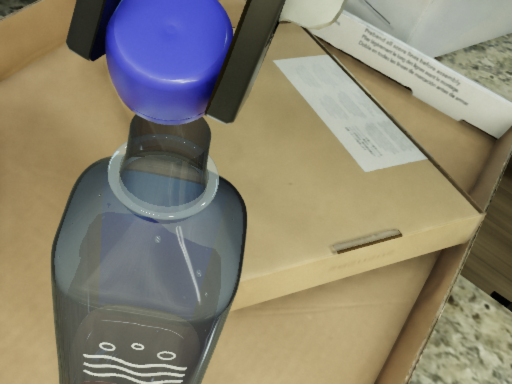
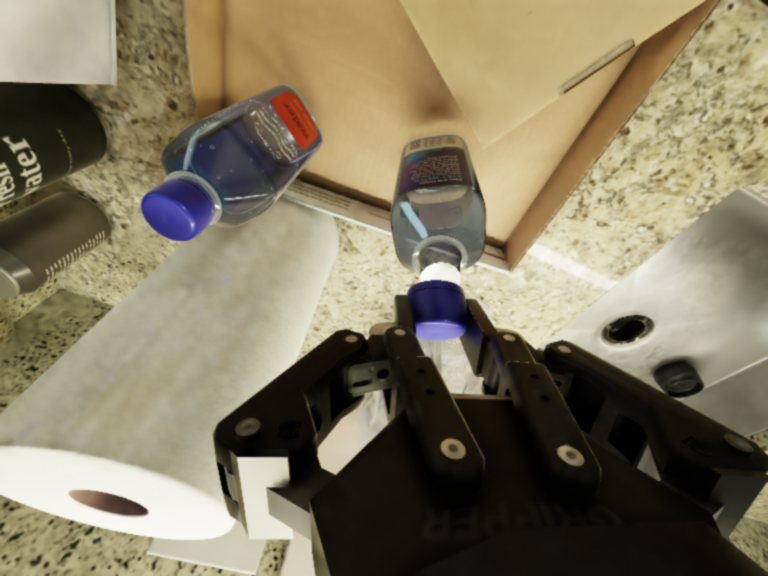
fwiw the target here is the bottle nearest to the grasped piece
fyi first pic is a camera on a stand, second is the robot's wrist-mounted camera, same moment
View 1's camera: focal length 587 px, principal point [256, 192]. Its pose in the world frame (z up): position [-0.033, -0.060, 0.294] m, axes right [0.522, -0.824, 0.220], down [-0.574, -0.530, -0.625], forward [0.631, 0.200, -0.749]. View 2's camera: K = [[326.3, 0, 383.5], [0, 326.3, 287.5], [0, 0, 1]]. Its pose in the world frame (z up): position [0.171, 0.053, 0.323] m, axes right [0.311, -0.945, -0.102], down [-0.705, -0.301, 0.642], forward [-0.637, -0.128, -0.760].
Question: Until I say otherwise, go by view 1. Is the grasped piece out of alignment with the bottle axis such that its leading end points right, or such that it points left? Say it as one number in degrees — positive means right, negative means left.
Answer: 3
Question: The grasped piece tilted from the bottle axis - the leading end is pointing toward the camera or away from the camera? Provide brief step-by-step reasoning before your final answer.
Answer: If it were straight, the grasped piece would be seen about 50° from end-on
It's seen about 27° from end-on
Its back end leans 50 - 27 = 23° toward the camera, so its leading end points away from the camera
=> away
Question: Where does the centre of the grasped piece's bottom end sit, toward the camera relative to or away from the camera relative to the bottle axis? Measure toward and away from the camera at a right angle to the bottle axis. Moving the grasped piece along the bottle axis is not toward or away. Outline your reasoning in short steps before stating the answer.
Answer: View 1: leading end at [170, 74], bottle at [171, 130]
View 2: leading end at [435, 292], bottle at [440, 279]
Let g be the gap along the axis, d the offset away from view 1's camera, and s the offset to the right in view 1
s ≈ -2.5 mm
In view 1 it looks 14.4 mm out along the axis: 0.71 g + 0.71 d + 0.01 s = 14.4
In view 2 it looks 6.8 mm out along the axis: 0.62 g - 0.78 d - 0.07 s = 6.8
Solving: g = 16.1 mm, d = 4.3 mm
=> away
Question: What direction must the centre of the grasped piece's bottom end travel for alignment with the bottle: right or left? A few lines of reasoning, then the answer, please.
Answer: Leading end at [170, 74], bottle at [171, 130]
Gap along the axis ≈ 16.0 mm
Pushed straight on, it lands at [163, 118]
Its miss has a component of 9.0 px left
Scale that way ≈ 3.63 px/mm
Offset = 9.0 / 3.63 = 2.5 mm
=> right
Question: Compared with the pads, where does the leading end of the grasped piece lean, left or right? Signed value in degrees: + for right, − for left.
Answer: 1
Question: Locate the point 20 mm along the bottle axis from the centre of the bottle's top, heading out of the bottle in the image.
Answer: [180, 75]
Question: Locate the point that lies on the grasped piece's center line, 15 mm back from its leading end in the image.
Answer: [170, 45]
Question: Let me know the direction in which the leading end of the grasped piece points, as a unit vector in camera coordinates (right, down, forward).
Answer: [-0.15, 0.28, 0.95]
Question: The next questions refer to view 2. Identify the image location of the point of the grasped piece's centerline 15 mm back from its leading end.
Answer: [435, 319]
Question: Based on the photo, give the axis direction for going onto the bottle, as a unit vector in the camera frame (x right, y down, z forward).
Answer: [0.10, -0.64, 0.76]
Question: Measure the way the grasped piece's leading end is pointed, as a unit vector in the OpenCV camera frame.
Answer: [0.05, -0.89, 0.44]
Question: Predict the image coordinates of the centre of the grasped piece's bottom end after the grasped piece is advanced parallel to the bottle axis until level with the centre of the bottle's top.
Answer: [434, 273]
